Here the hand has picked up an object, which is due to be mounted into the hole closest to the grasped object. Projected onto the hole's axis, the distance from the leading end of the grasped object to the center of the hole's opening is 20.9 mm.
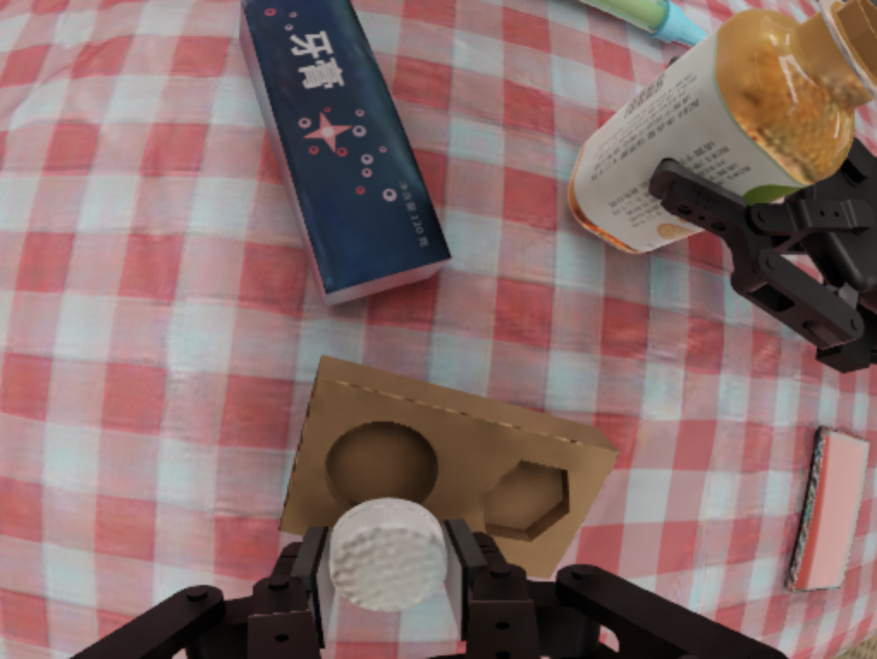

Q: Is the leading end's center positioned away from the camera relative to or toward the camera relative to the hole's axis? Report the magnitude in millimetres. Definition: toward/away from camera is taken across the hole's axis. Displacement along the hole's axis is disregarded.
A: Away, 14.0 mm

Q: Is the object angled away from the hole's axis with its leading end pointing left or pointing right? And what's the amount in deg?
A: Right, 1°

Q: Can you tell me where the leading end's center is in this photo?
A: (387, 544)

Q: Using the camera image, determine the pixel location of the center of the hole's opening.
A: (381, 472)

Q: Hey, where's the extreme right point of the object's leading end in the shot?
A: (443, 539)

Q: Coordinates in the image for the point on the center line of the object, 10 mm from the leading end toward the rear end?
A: (388, 564)

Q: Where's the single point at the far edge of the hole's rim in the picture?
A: (385, 518)

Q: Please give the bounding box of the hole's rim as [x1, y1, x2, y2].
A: [324, 421, 438, 518]

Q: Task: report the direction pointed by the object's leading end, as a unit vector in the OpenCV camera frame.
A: [-0.02, -0.34, 0.94]

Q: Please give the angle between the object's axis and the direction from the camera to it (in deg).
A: 38°

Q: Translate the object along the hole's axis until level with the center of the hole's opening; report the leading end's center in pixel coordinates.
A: (384, 506)

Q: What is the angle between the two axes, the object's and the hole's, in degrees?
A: 2°

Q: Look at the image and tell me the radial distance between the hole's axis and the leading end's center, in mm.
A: 14.0 mm
